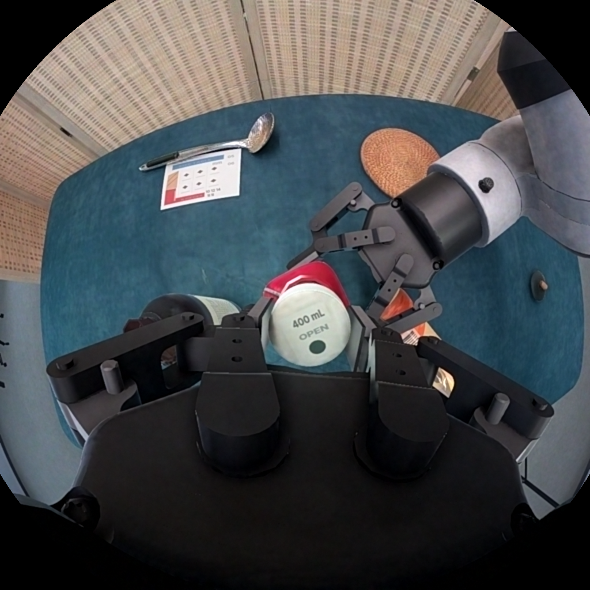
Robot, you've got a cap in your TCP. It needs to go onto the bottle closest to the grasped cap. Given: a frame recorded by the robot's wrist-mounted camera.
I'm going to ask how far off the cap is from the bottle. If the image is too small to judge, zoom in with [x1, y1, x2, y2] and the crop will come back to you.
[230, 240, 380, 390]
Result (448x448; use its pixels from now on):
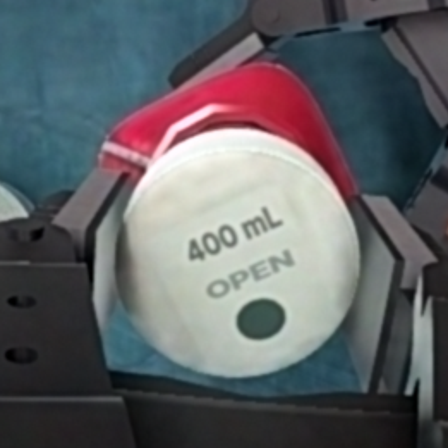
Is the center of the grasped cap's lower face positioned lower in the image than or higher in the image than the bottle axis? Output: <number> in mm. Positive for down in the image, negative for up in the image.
8
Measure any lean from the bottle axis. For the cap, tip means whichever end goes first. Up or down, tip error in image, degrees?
Up 15.9°
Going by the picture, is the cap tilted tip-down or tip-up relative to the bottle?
tip-up
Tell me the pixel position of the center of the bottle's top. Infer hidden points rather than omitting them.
(232, 192)
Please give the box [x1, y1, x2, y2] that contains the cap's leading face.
[126, 128, 344, 336]
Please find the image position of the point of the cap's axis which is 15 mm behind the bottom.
(236, 266)
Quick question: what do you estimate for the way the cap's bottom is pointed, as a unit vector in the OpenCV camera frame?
[0.05, -0.22, 0.97]
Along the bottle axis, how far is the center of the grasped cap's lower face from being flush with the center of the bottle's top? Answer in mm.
Can't tell exactly from nearly end-on: about 0 to 10 mm. A look from the side would settle it.
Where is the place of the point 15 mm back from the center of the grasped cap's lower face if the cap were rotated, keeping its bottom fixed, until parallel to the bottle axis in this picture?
(236, 241)
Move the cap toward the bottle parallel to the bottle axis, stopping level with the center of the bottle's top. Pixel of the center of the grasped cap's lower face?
(235, 235)
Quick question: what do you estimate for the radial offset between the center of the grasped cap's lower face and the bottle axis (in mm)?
8 mm
